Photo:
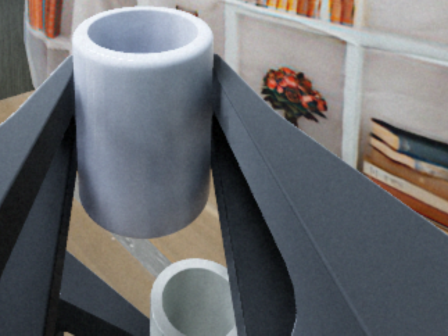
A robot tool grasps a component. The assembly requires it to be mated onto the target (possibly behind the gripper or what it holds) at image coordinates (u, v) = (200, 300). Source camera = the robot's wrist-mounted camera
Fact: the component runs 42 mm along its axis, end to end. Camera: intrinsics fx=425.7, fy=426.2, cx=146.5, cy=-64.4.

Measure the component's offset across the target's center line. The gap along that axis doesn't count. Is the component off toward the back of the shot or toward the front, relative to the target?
Toward the back

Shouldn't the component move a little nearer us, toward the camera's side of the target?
Yes

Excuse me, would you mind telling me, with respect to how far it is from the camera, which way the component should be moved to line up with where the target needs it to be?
Nearer the camera

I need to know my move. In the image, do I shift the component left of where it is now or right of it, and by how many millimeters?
Right of it, 14.3 mm

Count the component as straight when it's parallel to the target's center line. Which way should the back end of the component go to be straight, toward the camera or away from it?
Away from the camera, by 6°.

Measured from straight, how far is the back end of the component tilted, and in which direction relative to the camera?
6°, toward the camera

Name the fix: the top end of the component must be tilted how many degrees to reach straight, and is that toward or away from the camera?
6 degrees away from the camera
